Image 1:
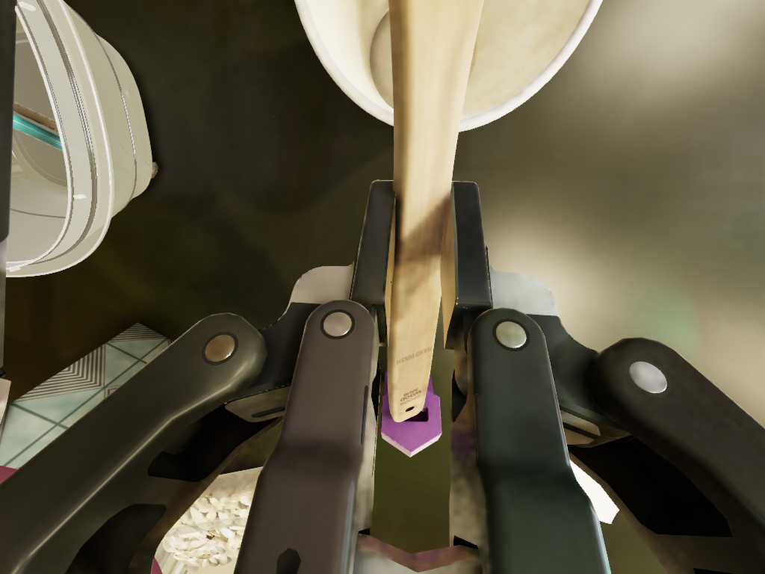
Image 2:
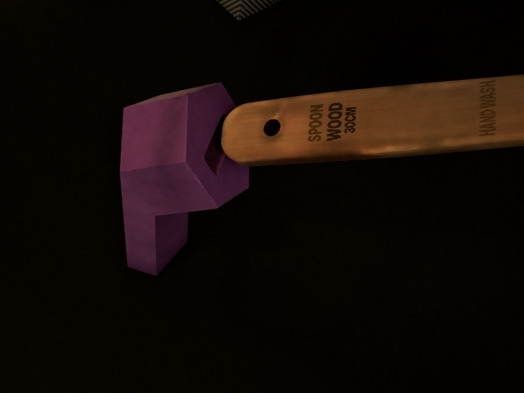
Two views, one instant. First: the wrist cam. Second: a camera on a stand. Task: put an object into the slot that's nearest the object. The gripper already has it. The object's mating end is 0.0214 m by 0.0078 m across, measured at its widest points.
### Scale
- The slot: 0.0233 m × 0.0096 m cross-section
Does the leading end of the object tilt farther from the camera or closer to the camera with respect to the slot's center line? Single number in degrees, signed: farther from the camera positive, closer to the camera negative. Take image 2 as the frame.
-2

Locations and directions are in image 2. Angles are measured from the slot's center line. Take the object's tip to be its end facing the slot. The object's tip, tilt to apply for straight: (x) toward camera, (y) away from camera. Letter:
y

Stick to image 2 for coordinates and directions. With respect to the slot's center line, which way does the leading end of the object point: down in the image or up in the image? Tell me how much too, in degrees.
up, 3 deg

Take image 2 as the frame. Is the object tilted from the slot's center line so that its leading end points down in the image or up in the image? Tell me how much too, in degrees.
up, 3 deg

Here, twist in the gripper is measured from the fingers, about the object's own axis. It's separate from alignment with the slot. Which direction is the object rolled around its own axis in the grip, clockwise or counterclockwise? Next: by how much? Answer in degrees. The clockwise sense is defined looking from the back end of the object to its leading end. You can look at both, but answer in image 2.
counterclockwise, 29 deg

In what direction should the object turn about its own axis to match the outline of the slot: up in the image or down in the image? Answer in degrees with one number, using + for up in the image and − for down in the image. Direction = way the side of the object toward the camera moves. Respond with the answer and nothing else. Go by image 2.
+25

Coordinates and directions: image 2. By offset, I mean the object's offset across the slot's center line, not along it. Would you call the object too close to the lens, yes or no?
No

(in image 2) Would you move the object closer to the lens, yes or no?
Yes

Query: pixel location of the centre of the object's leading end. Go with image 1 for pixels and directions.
(406, 413)

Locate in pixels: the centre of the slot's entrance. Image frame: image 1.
(410, 413)

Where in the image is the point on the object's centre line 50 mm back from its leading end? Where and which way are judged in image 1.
(409, 385)

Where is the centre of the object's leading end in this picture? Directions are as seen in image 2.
(225, 136)

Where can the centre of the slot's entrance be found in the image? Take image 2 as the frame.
(220, 143)

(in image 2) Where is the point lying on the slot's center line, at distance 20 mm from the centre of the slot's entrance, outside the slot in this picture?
(270, 135)

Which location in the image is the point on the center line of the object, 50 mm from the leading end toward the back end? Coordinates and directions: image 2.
(362, 122)

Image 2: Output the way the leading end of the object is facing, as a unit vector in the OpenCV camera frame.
[-0.89, 0.05, 0.45]

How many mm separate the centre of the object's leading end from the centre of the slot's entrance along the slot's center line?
1.3 mm

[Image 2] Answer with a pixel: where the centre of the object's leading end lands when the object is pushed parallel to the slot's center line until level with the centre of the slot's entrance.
(222, 137)

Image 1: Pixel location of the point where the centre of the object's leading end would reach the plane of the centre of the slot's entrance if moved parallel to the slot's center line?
(406, 414)
